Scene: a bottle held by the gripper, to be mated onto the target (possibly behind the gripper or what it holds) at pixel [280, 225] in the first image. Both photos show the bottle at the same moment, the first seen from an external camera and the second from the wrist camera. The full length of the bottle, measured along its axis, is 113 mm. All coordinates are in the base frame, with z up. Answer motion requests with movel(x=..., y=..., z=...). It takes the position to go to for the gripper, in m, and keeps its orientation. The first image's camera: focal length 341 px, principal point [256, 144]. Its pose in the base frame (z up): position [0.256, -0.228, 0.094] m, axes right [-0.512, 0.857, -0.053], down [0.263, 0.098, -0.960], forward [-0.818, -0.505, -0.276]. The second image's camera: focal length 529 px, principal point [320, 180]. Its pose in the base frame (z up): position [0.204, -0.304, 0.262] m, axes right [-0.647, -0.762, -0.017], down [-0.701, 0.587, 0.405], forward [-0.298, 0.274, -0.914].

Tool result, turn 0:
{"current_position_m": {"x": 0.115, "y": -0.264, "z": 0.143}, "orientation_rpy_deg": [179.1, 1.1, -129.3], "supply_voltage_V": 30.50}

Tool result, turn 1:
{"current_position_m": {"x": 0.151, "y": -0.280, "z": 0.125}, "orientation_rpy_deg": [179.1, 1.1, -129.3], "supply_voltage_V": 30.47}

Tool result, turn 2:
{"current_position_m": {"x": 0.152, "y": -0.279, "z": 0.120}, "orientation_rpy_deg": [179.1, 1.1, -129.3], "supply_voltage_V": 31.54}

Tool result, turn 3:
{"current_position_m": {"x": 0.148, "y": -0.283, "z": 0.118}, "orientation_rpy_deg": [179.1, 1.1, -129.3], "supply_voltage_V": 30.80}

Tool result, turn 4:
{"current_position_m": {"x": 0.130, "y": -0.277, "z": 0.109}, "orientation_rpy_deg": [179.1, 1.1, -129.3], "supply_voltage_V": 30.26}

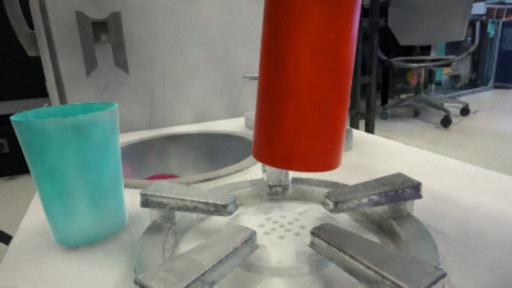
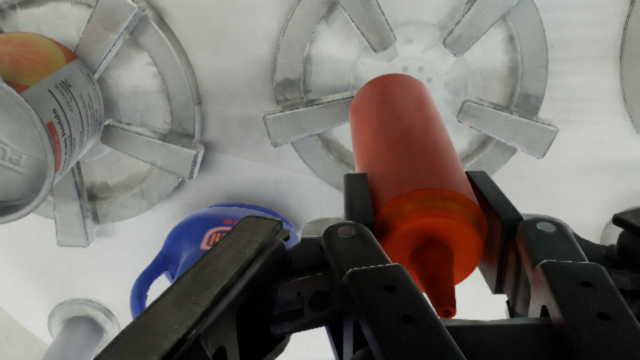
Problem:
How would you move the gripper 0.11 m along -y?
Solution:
movel(x=0.130, y=-0.387, z=0.109)
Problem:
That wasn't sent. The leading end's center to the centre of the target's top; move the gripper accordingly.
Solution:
movel(x=0.124, y=-0.288, z=0.074)
